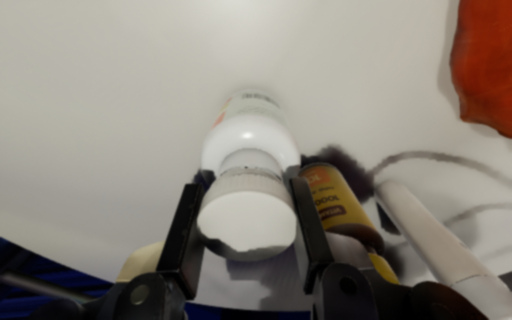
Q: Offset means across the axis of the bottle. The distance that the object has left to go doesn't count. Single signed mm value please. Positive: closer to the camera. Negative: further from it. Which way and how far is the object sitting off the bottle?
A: -3.2

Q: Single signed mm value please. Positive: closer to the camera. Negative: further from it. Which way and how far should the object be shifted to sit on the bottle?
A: 3.2

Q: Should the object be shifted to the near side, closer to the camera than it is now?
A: Yes
